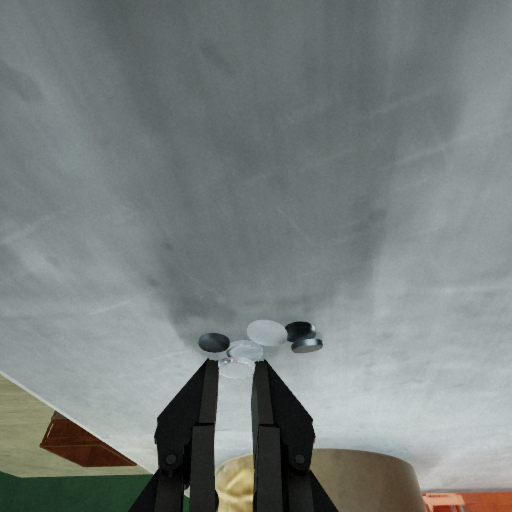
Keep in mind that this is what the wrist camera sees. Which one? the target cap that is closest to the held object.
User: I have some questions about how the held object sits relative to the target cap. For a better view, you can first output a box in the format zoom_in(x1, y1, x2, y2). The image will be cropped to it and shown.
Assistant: zoom_in(190, 300, 290, 400)
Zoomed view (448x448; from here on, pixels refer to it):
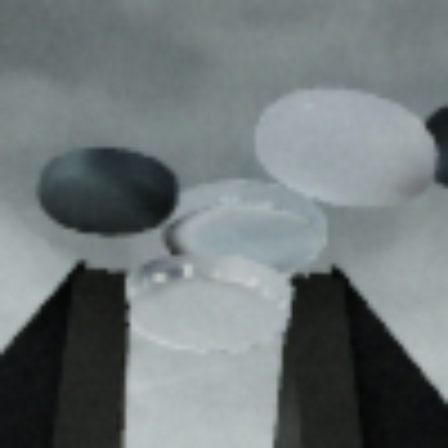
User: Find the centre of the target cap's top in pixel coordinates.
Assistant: [243, 243]
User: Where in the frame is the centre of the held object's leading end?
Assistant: [209, 294]
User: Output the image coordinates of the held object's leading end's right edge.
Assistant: [295, 298]
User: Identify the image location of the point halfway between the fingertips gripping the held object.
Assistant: [203, 374]
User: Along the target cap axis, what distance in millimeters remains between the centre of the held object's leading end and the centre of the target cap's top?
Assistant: 7.3 mm
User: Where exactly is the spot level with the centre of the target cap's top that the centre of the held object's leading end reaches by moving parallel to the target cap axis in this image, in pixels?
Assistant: [212, 234]
